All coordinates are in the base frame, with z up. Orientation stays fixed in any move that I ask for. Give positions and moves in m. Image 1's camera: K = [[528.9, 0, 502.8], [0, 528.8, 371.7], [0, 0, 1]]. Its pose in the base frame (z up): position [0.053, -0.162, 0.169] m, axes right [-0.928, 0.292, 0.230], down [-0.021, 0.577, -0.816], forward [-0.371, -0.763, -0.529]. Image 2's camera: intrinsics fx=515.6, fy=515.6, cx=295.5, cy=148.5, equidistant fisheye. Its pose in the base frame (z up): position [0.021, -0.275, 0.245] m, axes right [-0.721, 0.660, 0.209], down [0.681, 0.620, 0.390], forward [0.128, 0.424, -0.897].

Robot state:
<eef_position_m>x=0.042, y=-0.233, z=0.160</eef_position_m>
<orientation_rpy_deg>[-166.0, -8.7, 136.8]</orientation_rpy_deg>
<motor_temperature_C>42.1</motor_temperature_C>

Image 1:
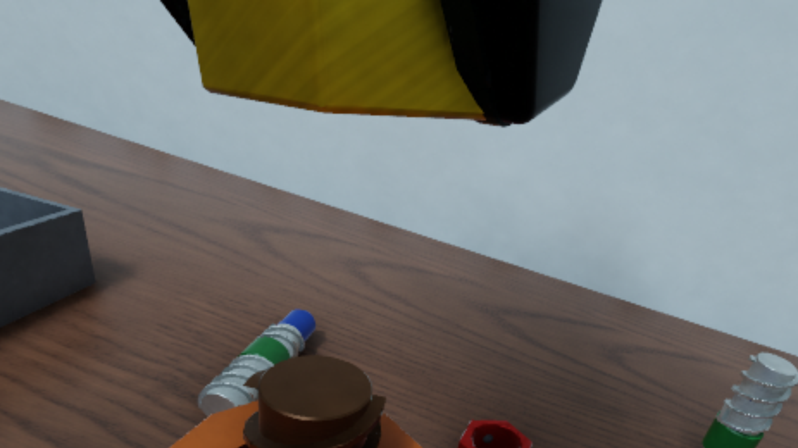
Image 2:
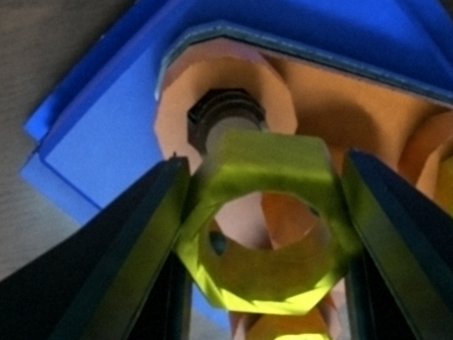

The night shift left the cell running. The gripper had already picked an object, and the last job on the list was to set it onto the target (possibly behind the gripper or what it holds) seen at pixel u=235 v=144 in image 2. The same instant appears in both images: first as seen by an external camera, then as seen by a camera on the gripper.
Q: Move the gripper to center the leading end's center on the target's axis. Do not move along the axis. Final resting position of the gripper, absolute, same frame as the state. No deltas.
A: x=0.046, y=-0.232, z=0.160
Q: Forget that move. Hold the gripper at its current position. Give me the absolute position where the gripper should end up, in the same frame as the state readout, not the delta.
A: x=0.042, y=-0.233, z=0.160
